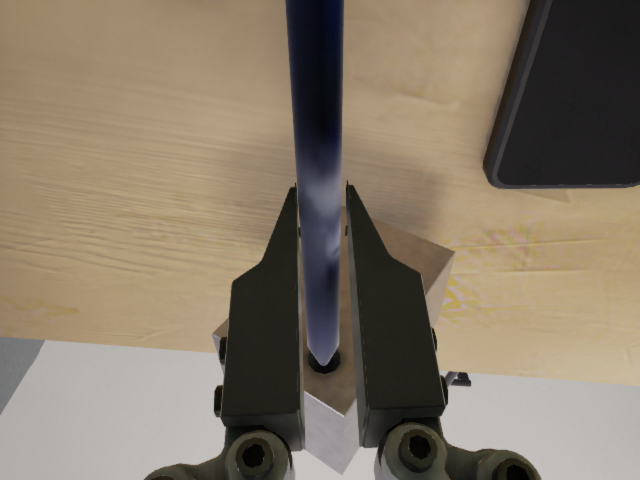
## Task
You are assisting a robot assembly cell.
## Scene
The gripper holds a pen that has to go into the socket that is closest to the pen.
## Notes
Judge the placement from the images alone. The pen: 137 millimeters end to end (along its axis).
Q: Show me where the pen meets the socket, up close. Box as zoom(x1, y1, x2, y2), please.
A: zoom(240, 270, 410, 440)
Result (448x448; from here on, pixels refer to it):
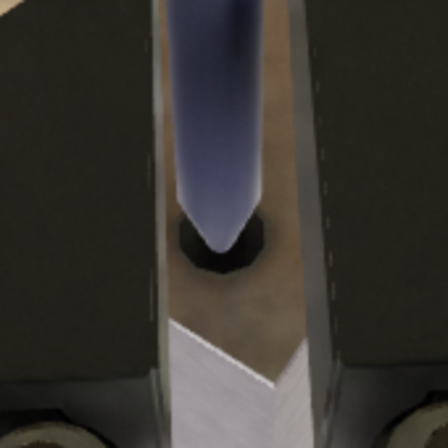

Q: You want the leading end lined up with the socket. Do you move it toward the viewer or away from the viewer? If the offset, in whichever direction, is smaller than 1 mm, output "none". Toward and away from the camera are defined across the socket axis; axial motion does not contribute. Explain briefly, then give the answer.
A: Leading end at (220, 242), socket at (221, 234)
Gap along the axis ≈ 6.7 mm
Pushed straight in, it lands at (220, 269)
Its miss has a component of 34.2 px toward the viewer
Scale that way ≈ 6.24 px/mm
Offset = 34.2 / 6.24 = 5.5 mm
Answer: Away
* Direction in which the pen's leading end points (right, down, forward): [0.02, 0.73, 0.68]
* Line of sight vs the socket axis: 33°
